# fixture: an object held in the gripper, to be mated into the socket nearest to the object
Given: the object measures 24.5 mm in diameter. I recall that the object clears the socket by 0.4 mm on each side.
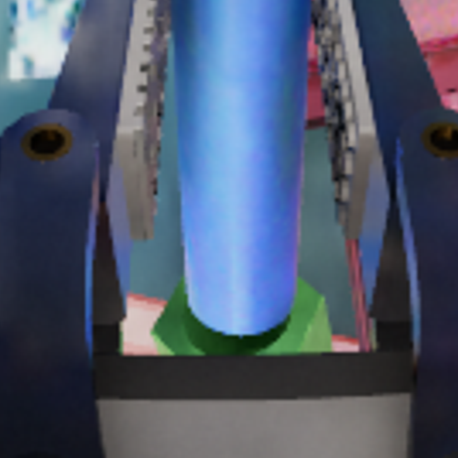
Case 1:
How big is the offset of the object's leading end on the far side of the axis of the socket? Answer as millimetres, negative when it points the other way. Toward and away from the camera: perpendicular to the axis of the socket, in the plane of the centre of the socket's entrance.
1.9
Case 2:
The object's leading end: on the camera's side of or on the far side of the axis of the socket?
far side
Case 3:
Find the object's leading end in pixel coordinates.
x=241, y=298
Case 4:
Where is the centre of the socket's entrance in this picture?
x=236, y=314
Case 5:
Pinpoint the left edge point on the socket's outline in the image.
x=182, y=327
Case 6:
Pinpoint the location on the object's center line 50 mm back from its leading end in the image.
x=241, y=135
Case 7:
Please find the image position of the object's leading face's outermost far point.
x=231, y=261
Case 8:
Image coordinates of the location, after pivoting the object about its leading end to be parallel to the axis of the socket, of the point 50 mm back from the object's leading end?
x=198, y=137
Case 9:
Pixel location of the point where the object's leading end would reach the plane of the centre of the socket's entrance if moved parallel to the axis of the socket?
x=243, y=305
